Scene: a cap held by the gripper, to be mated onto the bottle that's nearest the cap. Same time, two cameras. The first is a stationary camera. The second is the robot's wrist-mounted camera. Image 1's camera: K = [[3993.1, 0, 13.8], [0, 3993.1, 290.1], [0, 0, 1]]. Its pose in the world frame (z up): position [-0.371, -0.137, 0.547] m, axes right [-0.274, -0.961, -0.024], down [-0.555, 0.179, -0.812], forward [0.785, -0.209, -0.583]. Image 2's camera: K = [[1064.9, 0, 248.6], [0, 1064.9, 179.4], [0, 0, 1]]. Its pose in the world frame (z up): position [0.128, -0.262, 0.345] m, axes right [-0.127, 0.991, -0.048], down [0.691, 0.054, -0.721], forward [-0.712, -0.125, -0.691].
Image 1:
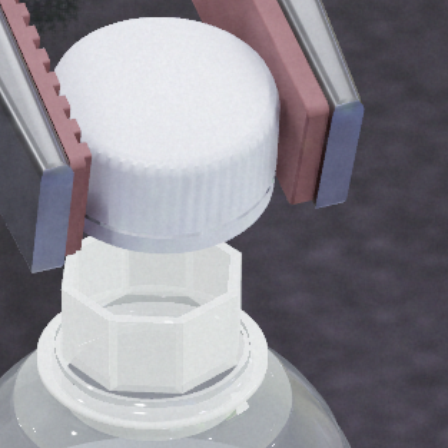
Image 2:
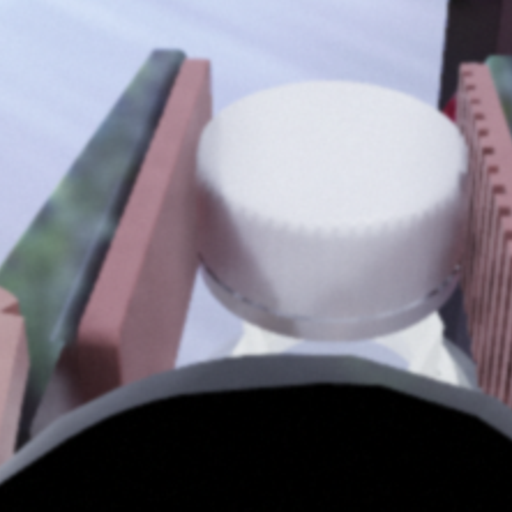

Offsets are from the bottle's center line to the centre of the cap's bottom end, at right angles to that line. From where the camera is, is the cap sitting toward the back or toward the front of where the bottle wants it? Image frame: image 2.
front
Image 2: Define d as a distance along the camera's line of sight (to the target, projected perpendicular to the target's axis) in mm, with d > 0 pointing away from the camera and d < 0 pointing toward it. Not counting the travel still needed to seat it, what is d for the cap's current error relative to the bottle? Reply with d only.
-1.5
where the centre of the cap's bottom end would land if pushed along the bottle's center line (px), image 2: (328, 329)
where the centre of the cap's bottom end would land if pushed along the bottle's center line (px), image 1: (159, 261)
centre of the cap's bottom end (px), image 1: (159, 173)
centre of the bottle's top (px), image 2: (342, 319)
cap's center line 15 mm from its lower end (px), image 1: (164, 88)
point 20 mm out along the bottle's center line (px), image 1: (151, 145)
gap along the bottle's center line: 14.2 mm
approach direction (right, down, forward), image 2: [0.05, 0.72, 0.69]
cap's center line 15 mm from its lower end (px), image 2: (331, 142)
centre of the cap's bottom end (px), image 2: (328, 252)
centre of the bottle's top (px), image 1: (151, 270)
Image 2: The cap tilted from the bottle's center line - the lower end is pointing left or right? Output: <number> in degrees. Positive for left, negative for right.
1
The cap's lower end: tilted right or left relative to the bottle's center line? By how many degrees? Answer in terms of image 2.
left, 1°
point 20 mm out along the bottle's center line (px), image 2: (344, 208)
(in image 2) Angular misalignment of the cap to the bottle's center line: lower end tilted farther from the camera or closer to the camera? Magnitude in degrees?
closer, 10°
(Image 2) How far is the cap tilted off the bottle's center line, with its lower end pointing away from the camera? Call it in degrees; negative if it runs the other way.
-10
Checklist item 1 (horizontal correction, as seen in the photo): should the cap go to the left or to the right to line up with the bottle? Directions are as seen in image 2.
Right
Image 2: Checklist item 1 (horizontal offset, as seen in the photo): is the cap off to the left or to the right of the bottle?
Left
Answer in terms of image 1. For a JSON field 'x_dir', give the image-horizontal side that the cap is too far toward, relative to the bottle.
right
